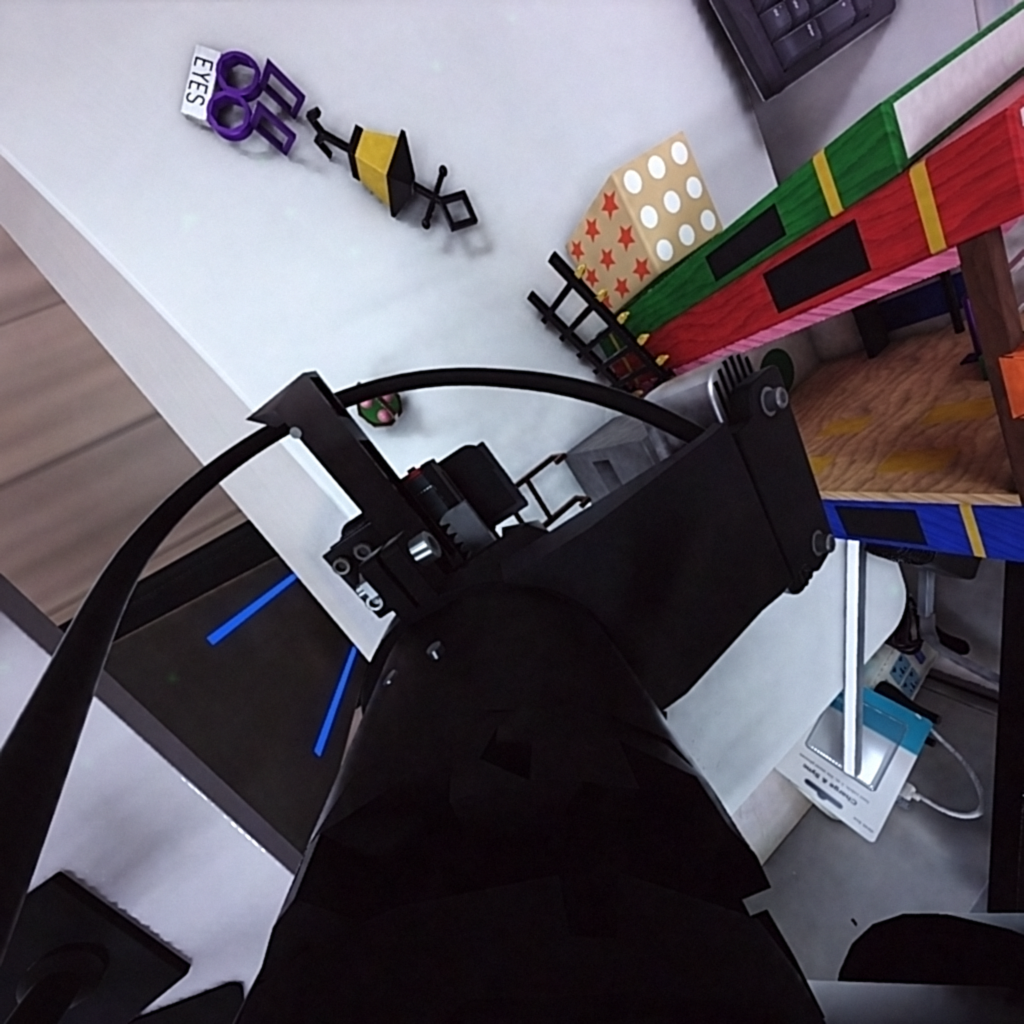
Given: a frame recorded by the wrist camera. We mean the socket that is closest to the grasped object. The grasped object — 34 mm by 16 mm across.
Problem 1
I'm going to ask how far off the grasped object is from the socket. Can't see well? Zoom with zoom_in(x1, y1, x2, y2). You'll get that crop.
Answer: zoom_in(440, 340, 700, 600)
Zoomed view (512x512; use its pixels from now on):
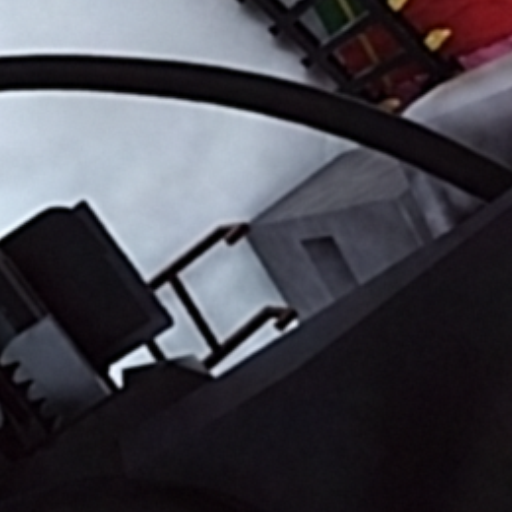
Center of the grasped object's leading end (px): x=259, y=269
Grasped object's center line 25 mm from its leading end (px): x=200, y=318
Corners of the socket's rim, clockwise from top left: x=299, y=240, x=331, y=235, x=388, y=334, x=352, y=330
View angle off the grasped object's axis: 63°
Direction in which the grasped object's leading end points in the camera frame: [0.75, -0.61, 0.26]
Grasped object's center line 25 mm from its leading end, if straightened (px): x=196, y=317
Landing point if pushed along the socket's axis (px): x=306, y=233
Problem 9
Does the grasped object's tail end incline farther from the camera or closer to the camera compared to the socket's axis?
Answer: Closer
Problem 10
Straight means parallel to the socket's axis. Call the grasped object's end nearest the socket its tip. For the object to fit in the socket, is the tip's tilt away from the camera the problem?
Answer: Yes
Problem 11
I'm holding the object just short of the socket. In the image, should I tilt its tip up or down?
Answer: Down
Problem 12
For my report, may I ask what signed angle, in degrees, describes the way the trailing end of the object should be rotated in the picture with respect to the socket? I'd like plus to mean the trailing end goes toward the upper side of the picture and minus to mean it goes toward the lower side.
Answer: +2°
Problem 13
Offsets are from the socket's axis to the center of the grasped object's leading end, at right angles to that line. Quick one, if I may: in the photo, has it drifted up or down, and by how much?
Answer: Up, 20 mm
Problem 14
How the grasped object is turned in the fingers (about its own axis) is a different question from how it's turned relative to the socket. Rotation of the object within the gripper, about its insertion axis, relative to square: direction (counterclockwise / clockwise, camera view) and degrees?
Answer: clockwise, 5°
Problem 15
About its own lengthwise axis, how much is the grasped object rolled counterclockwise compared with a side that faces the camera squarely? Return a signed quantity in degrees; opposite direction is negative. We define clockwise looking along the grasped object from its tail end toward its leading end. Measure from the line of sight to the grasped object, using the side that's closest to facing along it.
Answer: -21
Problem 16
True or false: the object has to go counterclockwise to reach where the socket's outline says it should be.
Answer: True.
